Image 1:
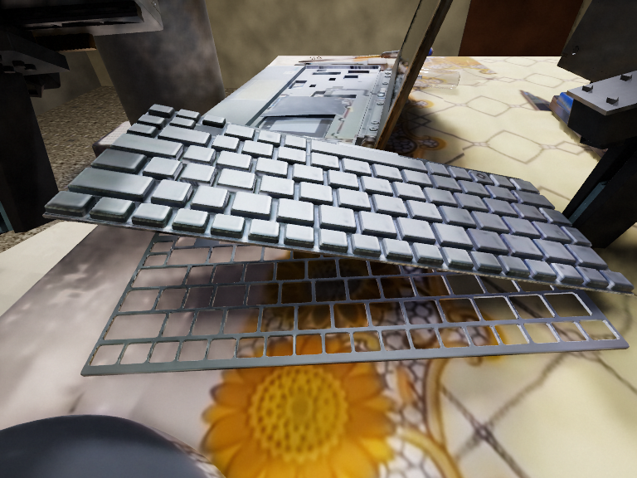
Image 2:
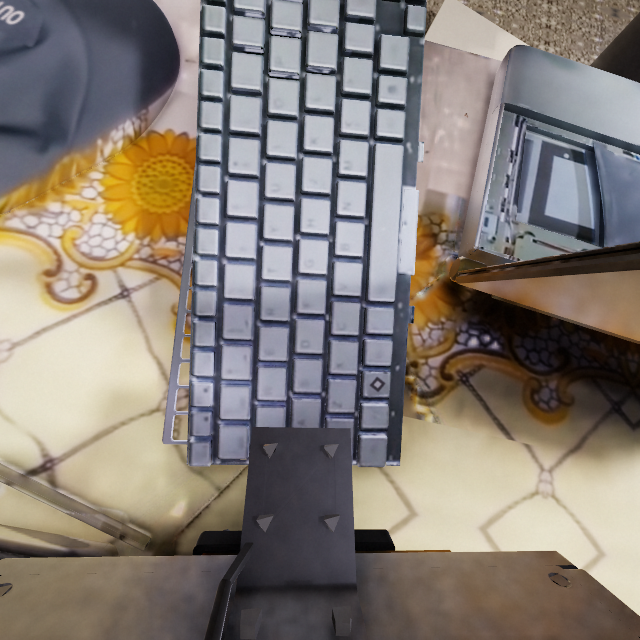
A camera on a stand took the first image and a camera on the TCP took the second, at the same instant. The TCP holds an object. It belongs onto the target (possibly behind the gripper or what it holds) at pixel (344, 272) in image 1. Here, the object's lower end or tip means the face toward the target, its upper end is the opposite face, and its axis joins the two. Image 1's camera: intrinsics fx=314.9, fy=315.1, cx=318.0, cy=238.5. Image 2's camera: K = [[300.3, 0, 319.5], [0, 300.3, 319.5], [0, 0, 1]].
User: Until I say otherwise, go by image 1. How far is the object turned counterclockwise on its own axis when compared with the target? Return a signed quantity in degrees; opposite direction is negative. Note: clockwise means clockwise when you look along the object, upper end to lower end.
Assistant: -0.4

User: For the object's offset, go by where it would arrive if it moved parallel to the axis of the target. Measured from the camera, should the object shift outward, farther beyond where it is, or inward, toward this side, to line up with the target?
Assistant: Inward

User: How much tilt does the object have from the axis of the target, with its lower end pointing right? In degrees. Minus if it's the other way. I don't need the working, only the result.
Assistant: -13.8

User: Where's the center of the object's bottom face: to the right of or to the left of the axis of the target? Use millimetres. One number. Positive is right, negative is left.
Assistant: +9.0

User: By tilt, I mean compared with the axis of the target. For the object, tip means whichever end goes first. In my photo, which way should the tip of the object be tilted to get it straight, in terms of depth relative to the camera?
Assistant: Away from the camera

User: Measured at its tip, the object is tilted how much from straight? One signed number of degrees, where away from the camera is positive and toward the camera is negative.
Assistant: -2.2°
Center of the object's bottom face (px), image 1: [365, 191]
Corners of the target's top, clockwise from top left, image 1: [159, 224], [514, 207], [633, 348], [76, 376]
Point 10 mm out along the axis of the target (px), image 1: [345, 261]
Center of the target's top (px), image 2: [277, 227]
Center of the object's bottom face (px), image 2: [310, 206]
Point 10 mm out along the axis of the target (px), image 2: [277, 219]
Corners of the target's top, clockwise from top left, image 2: [207, 55], [362, 70], [367, 446], [160, 445]
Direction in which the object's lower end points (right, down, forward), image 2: [-0.08, -0.04, 1.00]
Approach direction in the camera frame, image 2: [-0.08, 0.20, 0.98]
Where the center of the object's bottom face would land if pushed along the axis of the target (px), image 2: [306, 247]
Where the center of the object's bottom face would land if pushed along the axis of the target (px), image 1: [360, 250]
